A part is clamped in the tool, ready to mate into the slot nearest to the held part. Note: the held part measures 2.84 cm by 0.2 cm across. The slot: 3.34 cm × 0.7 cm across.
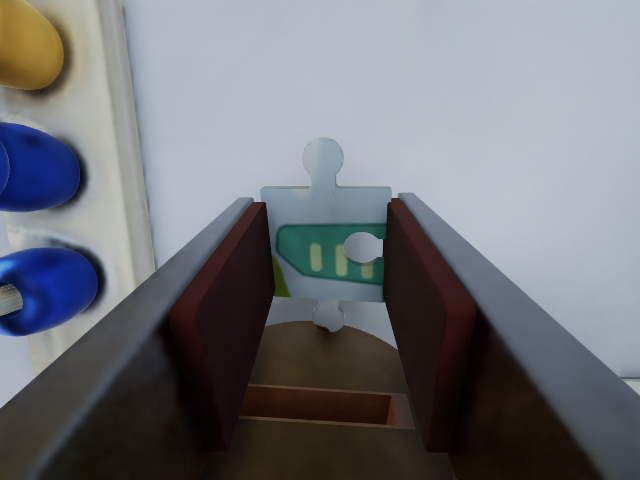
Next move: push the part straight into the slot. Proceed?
No. Swing the part's back end 5.0° to the right and 2.2° further from the camera, pivoting on its leading end. Turn it 6.9° anticlockwise, as seen from its back end. Move the part 3.0 mm to the left and 23.1 mm nearer to the camera. Then slide it straight in.

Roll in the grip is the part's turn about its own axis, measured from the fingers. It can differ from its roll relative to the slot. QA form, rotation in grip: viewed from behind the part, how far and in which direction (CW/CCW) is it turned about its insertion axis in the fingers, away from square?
7.1° CW

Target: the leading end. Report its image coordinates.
[329, 329]

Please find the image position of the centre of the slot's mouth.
[311, 404]

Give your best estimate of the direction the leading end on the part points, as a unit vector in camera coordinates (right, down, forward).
[0.04, 0.91, 0.42]

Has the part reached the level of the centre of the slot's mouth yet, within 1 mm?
Yes

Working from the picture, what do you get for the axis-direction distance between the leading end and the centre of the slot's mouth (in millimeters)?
0.4

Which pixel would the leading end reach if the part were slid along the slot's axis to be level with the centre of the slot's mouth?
[329, 330]
